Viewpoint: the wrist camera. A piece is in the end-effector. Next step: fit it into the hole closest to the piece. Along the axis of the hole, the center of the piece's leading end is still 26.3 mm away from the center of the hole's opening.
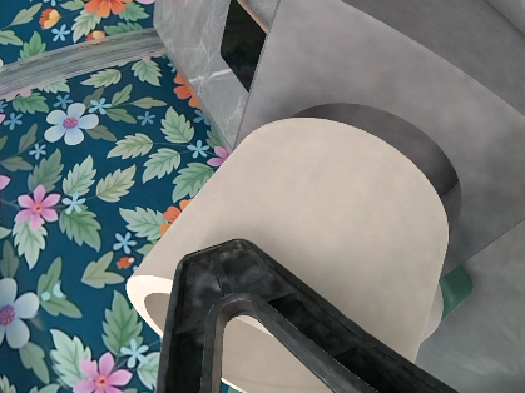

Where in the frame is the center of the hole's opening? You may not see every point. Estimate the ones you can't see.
(359, 192)

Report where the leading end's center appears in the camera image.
(332, 218)

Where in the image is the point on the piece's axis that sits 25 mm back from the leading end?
(302, 275)

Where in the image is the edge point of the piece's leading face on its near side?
(367, 132)

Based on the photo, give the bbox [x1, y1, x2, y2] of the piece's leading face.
[230, 118, 448, 290]

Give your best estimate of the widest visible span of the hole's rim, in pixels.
204

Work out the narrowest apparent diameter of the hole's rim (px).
143

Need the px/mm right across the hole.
2.5

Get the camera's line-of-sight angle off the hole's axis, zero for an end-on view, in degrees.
46

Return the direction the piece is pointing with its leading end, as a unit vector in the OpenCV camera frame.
[0.43, -0.72, 0.55]

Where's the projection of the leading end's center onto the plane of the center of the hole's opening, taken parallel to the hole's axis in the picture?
(354, 170)

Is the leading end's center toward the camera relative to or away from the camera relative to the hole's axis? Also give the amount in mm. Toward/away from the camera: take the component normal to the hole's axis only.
10.3 mm toward

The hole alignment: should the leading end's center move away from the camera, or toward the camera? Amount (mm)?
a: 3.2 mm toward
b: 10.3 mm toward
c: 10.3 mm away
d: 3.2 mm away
c

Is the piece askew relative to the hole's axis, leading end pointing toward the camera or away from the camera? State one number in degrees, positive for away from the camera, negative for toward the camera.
0
